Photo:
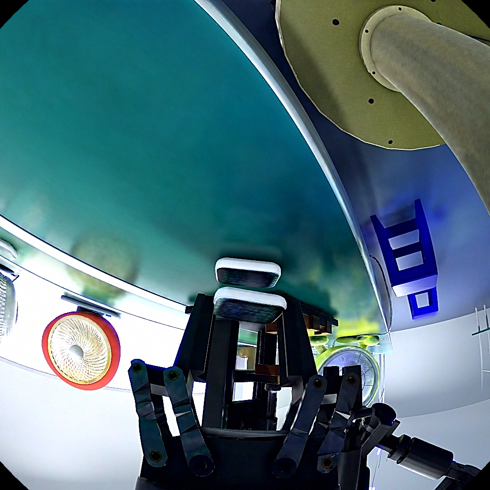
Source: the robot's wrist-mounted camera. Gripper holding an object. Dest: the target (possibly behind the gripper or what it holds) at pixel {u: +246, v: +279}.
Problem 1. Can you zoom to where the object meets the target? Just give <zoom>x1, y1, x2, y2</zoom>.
<zoom>170, 190, 320, 340</zoom>
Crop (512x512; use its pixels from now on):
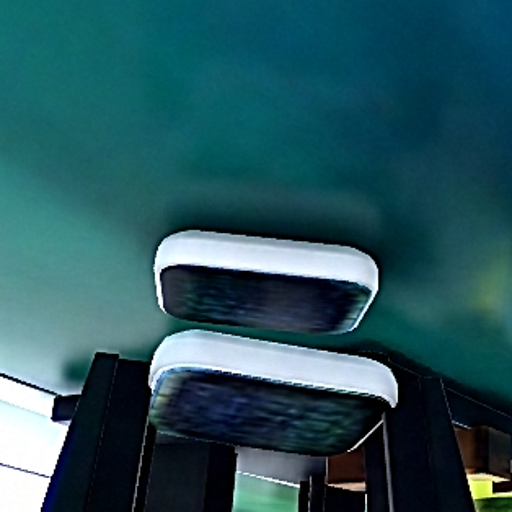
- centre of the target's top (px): (262, 304)
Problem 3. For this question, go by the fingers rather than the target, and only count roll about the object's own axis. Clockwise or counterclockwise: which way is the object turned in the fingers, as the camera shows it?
clockwise
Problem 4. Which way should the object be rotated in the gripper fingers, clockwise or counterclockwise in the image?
Counterclockwise
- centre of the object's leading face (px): (266, 371)
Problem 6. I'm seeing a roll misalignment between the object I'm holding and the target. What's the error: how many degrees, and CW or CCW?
9° CW
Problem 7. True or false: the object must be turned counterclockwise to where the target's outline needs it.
True
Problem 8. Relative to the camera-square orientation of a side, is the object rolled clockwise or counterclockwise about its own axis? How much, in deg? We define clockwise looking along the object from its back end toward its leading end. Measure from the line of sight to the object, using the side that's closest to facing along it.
13° clockwise
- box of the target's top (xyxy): [154, 265, 375, 336]
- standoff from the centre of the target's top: 17 mm
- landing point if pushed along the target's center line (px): (272, 294)
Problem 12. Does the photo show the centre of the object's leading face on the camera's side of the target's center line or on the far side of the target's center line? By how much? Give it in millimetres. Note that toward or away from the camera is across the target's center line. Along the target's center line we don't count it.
7 mm to the camera's side
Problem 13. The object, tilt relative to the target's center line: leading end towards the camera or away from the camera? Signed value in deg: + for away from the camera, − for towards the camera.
11
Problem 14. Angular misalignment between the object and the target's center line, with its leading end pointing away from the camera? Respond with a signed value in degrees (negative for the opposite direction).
11
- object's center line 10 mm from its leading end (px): (263, 415)
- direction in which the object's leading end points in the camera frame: [0.06, -0.76, 0.64]
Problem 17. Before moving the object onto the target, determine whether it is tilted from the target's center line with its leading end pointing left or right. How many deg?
1° left
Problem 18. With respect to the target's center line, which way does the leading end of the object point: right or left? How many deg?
1° left
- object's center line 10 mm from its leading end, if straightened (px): (262, 418)
